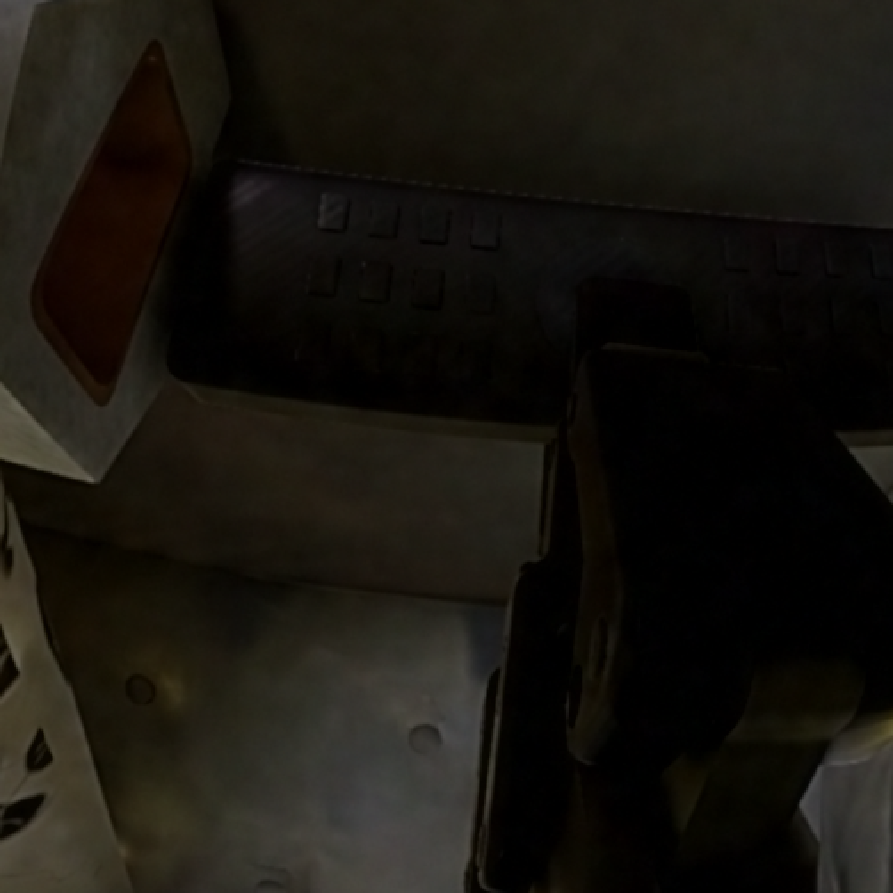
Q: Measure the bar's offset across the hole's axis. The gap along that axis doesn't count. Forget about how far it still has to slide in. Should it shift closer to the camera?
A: Yes
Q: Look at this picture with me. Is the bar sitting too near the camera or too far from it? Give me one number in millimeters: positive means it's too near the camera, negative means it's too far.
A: -33.4 mm
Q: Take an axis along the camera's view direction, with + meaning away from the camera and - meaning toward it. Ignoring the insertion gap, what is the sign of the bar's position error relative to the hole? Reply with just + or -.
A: +
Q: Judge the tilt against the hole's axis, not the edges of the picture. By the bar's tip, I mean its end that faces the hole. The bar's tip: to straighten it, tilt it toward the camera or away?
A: Away, by 4°.
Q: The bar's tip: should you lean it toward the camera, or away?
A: away
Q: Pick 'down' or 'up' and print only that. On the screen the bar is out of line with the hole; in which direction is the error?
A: down
